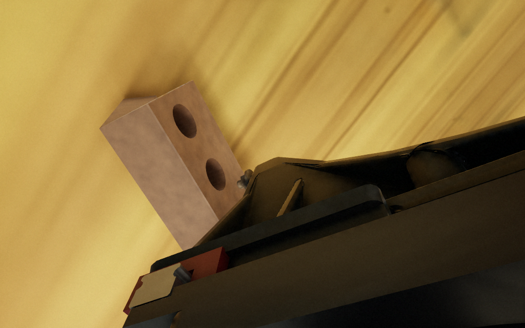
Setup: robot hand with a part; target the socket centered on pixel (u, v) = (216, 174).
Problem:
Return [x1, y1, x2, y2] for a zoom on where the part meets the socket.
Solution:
[170, 130, 290, 250]
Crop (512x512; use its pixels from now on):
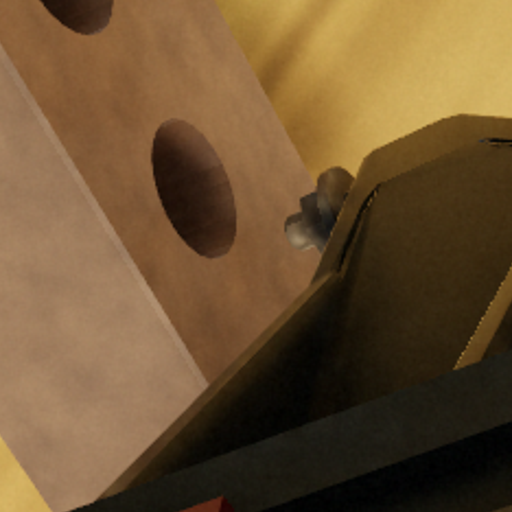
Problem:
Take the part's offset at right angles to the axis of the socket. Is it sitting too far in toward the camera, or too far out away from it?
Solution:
Too far out away from it
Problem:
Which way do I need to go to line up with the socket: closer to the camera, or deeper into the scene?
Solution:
Closer to the camera.
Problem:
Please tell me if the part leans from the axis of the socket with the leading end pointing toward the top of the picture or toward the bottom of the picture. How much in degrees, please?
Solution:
3° down
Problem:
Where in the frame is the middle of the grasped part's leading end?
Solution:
[292, 234]
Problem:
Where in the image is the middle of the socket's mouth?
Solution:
[195, 188]
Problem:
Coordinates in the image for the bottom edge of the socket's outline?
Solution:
[221, 258]
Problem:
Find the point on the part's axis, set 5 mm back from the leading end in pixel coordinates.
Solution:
[330, 218]
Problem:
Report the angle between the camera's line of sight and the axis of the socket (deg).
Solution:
61
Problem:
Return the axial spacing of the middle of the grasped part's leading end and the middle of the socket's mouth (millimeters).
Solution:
6.1
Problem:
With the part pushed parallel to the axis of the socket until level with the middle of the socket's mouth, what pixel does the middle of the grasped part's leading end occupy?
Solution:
[246, 250]
